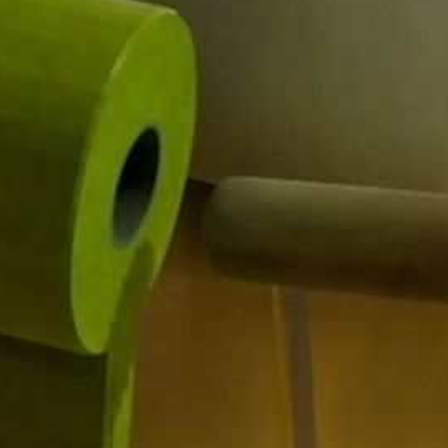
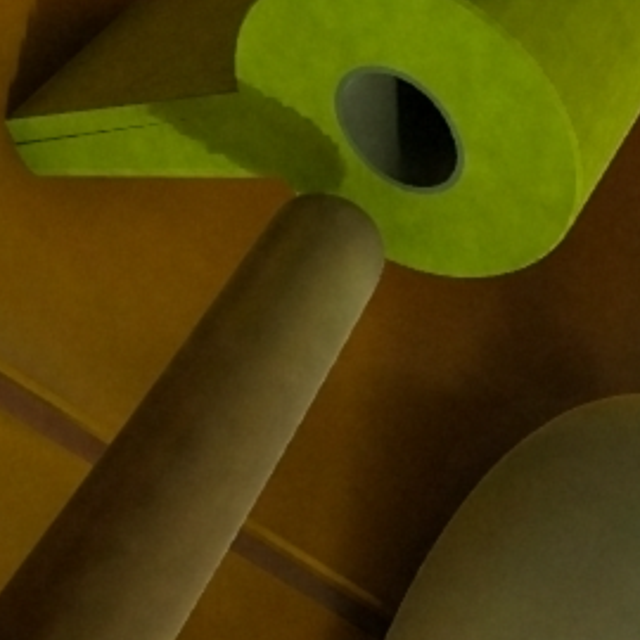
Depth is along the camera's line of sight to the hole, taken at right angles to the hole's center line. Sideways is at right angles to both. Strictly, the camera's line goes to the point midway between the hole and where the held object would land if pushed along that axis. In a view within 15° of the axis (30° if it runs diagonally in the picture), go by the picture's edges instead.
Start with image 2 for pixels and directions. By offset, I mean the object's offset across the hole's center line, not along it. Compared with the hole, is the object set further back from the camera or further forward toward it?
Further back

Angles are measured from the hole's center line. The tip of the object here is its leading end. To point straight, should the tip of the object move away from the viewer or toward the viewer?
toward

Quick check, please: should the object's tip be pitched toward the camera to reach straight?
Yes

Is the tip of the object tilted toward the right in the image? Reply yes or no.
no
